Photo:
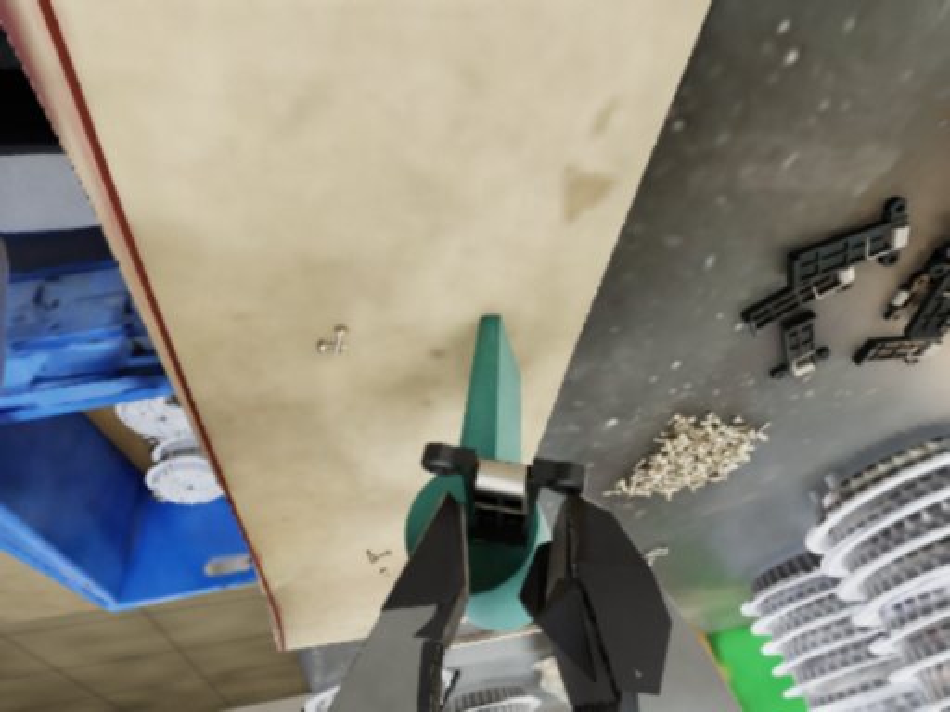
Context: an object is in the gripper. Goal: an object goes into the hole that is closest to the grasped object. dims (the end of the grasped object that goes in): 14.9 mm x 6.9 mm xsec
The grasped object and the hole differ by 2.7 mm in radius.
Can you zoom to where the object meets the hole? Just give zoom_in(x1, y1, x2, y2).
zoom_in(290, 310, 620, 640)
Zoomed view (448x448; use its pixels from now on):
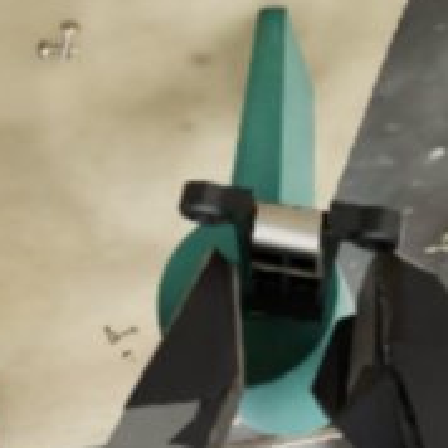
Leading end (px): (284,300)
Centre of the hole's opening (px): (245,289)
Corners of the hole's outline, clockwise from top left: (202,261), (294,259), (291,318), (194,318)
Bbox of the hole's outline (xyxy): [194, 259, 294, 318]
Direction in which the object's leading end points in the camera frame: [0.03, 0.50, 0.87]
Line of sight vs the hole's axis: 26°
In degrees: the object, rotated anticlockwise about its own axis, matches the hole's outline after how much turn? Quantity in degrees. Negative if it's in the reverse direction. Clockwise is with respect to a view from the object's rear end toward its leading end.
6
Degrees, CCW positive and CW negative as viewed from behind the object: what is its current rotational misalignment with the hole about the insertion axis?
-6°
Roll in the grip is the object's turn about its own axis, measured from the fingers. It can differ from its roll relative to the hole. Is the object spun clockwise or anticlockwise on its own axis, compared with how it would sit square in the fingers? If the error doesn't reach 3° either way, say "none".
Clockwise
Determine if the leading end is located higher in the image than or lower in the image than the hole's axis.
Lower
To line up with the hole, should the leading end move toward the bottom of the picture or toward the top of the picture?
Up
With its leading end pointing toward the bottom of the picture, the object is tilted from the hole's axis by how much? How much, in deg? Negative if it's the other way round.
-9
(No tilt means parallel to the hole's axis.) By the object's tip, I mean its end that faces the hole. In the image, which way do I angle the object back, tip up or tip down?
Tip down
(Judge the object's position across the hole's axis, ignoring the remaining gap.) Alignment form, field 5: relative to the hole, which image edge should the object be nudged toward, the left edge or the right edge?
Left edge
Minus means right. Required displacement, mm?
10.1 mm
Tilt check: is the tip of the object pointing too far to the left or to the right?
left
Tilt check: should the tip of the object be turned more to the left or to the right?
right
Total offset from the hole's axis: 12.0 mm
